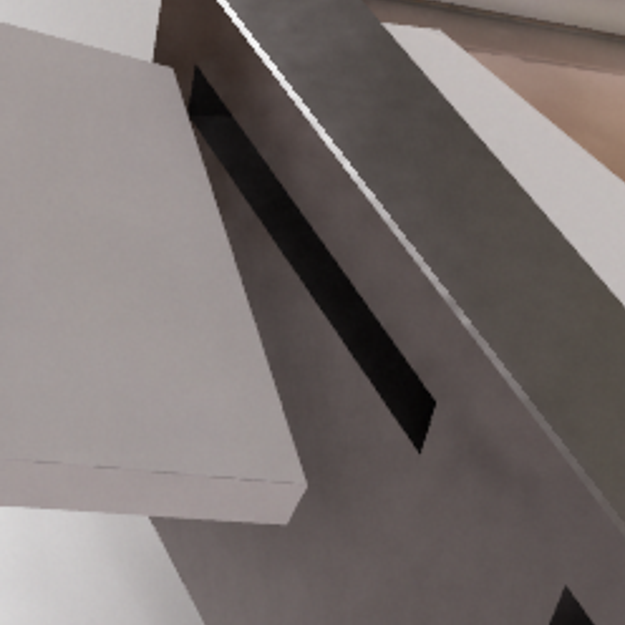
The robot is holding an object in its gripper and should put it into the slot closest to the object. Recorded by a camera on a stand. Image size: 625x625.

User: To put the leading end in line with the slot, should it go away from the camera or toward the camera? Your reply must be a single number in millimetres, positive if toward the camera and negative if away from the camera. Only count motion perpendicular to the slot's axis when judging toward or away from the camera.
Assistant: -1.7
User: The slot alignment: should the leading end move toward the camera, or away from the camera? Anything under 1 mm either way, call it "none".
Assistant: away
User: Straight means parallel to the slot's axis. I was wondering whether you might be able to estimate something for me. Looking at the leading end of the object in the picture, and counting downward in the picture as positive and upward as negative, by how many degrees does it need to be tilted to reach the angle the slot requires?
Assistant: -10°
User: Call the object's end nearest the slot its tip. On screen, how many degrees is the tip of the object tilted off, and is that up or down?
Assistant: 10°, down
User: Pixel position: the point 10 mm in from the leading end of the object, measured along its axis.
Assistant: (103, 252)
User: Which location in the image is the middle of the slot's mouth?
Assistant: (297, 242)
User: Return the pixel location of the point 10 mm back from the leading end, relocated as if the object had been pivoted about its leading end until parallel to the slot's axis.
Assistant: (103, 274)
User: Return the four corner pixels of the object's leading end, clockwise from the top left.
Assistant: (173, 68), (307, 484), (285, 525), (157, 108)
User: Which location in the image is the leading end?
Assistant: (224, 274)
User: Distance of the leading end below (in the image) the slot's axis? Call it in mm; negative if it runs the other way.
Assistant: 2.9
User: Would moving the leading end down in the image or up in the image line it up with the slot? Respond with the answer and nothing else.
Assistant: up
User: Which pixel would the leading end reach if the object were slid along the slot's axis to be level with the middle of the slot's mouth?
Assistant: (307, 274)
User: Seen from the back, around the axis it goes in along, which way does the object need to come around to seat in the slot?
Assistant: Counterclockwise
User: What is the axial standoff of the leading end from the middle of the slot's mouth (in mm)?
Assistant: 7.6 mm
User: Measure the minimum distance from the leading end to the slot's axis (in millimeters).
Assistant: 3.4 mm
